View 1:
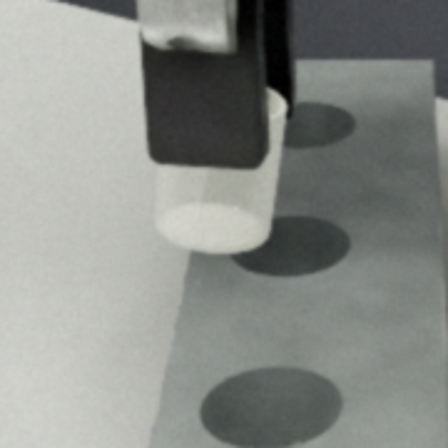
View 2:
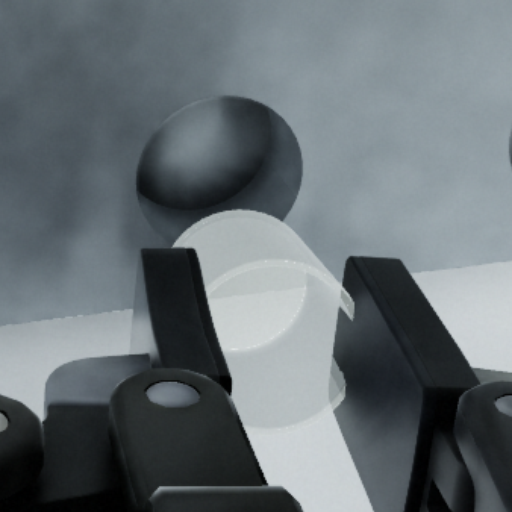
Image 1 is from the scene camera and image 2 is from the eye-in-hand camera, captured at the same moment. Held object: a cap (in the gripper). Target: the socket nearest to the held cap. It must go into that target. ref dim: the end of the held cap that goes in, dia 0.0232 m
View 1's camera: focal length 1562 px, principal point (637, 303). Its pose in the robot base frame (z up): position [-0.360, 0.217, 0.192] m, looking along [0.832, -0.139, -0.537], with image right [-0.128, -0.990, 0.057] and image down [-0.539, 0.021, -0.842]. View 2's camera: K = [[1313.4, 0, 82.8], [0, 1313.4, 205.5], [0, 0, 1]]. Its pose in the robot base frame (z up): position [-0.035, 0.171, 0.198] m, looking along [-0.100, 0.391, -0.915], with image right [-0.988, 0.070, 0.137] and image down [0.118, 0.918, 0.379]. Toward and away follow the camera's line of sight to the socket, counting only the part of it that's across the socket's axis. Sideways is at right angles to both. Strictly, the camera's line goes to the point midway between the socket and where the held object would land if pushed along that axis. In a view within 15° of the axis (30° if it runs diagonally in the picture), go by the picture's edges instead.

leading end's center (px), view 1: (212, 230)
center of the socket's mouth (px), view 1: (289, 245)
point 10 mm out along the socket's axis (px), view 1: (286, 203)
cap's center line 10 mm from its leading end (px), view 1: (216, 185)
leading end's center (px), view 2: (236, 282)
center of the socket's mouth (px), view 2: (219, 177)
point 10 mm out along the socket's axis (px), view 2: (236, 203)
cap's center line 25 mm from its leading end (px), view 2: (266, 339)
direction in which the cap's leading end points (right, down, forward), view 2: [-0.04, -0.24, 0.97]
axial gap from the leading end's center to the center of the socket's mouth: 4.4 mm
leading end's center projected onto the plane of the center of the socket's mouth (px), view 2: (229, 269)
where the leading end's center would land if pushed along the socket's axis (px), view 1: (214, 248)
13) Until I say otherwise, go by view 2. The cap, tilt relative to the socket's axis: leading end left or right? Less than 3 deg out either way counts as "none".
none
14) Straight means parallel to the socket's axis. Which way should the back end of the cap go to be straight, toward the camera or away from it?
Away from the camera, by 10°.
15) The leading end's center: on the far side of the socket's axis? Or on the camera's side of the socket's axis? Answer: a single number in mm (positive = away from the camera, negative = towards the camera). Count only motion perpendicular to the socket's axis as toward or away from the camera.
14.0
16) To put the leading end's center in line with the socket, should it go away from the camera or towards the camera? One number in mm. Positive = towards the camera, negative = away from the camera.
14.0
